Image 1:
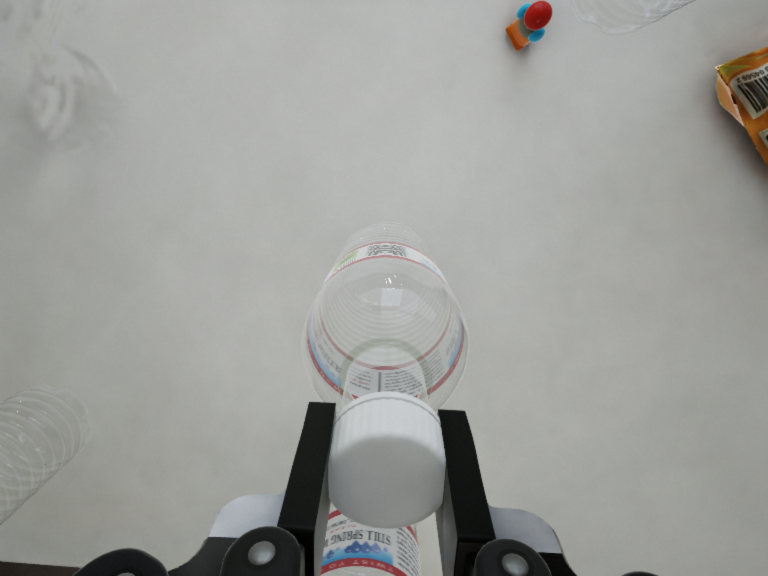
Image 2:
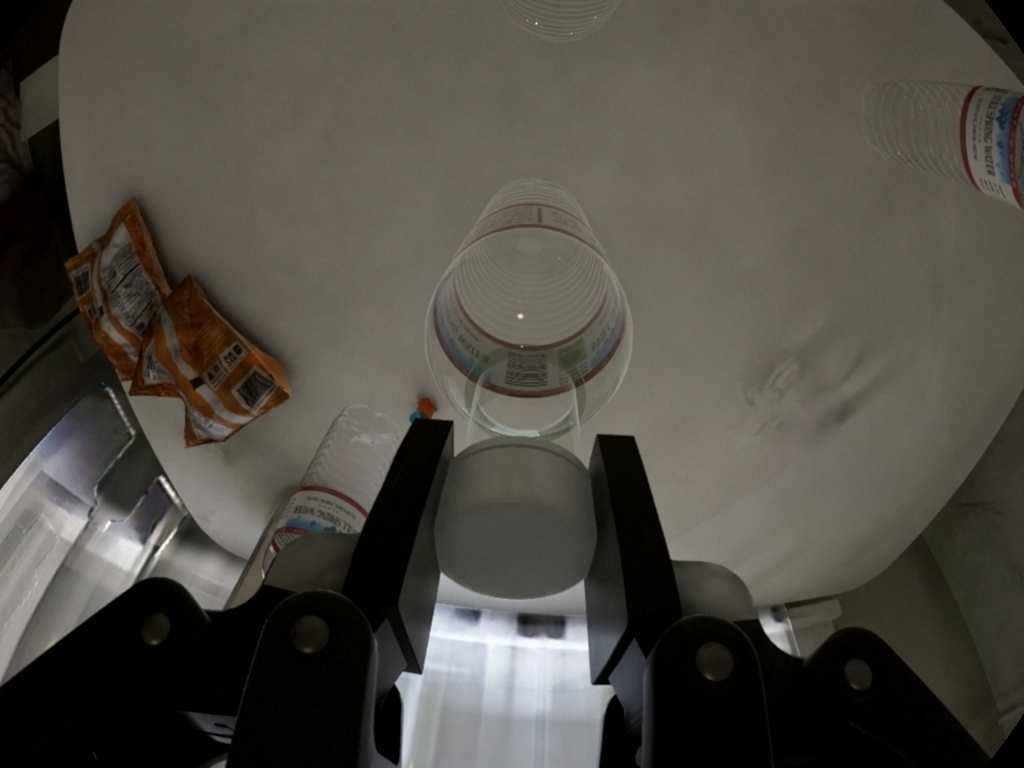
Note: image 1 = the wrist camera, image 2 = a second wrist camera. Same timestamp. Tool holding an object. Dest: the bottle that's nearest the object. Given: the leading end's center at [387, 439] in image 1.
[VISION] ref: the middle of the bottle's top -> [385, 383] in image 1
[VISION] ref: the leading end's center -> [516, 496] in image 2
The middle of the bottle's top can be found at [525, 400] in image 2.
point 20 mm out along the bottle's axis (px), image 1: [384, 418]
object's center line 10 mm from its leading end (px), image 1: [387, 469]
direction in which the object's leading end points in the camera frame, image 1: [0.01, -0.35, 0.94]
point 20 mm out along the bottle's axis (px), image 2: [522, 459]
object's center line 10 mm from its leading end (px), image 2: [514, 536]
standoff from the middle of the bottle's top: 29.8 mm
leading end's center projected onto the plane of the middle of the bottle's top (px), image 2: [522, 400]
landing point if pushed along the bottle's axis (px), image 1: [387, 383]
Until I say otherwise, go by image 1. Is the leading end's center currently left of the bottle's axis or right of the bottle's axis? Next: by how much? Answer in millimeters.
0.7 mm right
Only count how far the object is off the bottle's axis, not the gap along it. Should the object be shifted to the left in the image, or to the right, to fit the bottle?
It should be shifted to the left.
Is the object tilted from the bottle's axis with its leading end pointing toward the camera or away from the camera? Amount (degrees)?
5.6° toward
